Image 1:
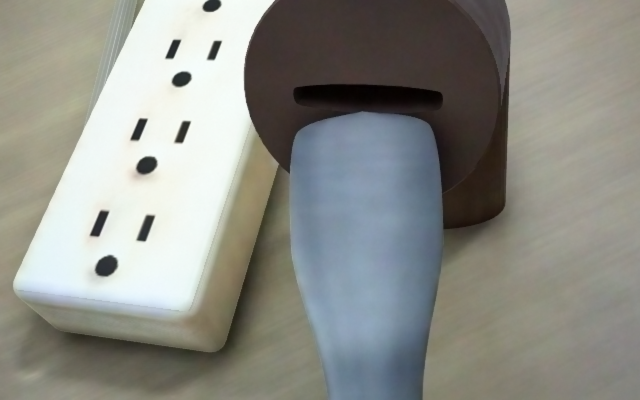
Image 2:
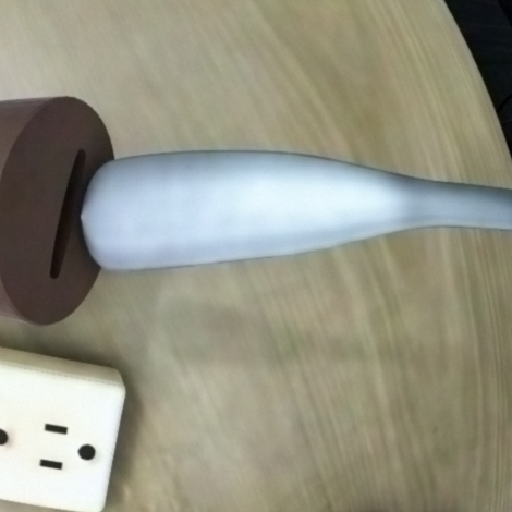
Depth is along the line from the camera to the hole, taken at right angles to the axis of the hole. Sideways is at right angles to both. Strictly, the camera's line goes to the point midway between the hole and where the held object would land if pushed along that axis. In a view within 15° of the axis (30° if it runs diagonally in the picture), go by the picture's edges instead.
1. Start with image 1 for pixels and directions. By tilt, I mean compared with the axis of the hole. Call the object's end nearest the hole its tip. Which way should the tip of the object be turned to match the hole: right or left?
Right
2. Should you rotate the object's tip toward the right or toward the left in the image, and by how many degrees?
Toward the right, 12°
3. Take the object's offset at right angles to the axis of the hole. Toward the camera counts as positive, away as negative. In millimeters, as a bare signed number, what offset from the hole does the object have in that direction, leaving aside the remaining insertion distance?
-2
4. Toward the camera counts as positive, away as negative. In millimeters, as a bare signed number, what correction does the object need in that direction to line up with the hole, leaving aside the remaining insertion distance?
2
